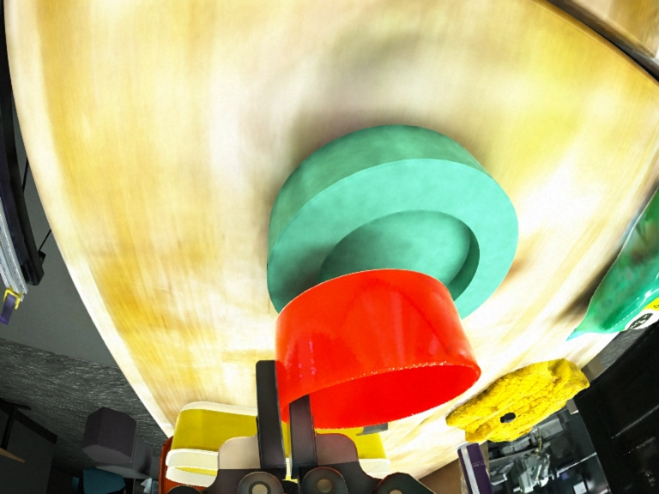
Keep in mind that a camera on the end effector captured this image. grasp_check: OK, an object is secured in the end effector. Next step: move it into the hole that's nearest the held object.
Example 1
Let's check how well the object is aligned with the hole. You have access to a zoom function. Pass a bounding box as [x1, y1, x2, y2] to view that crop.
[60, 84, 470, 494]
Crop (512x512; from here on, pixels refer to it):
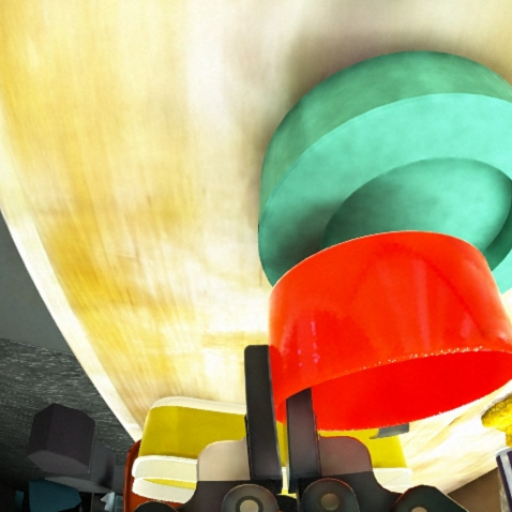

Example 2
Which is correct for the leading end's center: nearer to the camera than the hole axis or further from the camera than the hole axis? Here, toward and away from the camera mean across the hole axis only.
nearer

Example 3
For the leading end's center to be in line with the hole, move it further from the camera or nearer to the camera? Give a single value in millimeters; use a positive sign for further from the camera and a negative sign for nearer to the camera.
7.2

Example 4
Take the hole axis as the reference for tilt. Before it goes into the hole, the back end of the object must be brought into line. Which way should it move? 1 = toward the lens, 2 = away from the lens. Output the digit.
1
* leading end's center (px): (379, 297)
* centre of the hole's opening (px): (426, 244)
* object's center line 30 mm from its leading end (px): (397, 386)
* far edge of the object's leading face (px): (396, 336)
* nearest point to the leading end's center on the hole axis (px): (442, 292)
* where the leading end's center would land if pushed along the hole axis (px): (368, 247)
